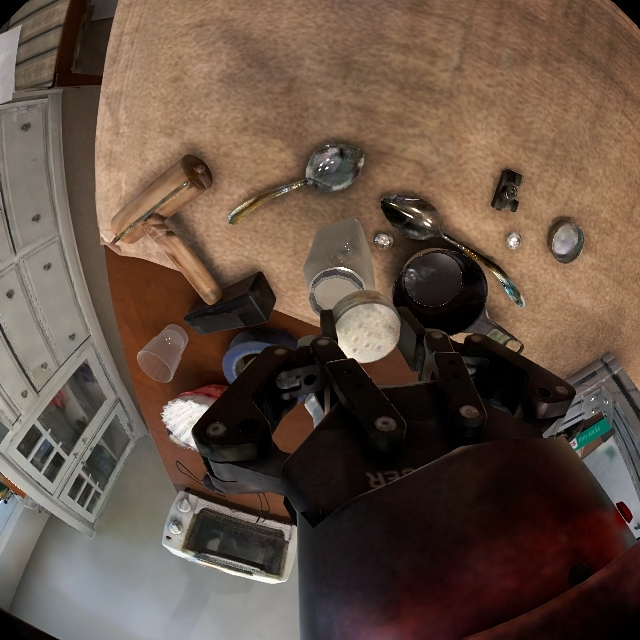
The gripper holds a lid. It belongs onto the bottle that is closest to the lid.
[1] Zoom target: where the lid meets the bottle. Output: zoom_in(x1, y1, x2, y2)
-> zoom_in(260, 180, 460, 380)
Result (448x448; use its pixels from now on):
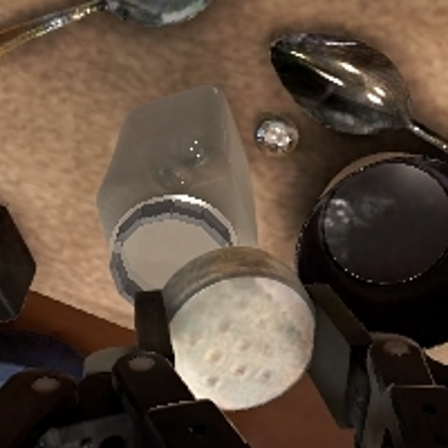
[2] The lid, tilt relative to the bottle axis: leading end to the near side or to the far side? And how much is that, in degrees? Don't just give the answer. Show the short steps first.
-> Leading end at (229, 314)
10 mm back along its center line: (237, 334)
If it were straight, that would be at (229, 337)
The difference has a component of 2.6 px to the near side
At about 3.21 px/mm, that's 2.6 / 3.21 = 0.8 mm
Its tail end leans asin(0.8 / 10) = 5° that way, so its leading end points to the far side
Answer: 5° to the far side
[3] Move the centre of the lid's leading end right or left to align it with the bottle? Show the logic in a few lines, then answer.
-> Leading end at (229, 314), bottle at (172, 269)
Gap along the axis ≈ 14.6 mm
Pushed straight on, it lands at (229, 285)
Its miss has a component of 58.9 px right
Scale that way ≈ 3.56 px/mm
Offset = 58.9 / 3.56 = 16.5 mm
Answer: Left
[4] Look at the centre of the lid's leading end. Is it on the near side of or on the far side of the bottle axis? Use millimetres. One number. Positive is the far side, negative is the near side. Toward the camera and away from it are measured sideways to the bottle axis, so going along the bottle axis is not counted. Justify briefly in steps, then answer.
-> Leading end at (229, 314), bottle at (172, 269)
Gap along the axis ≈ 14.6 mm
Pushed straight on, it lands at (229, 285)
Its miss has a component of 11.7 px to the far side
Scale that way ≈ 3.04 px/mm
Offset = 11.7 / 3.04 = 3.8 mm
Answer: 3.8
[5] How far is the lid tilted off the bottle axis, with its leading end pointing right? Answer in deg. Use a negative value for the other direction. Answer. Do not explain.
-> -10
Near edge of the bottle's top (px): (174, 212)
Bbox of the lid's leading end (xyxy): [152, 244, 304, 376]
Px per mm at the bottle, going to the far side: 3.1
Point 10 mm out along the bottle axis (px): (169, 288)
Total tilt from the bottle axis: 11°
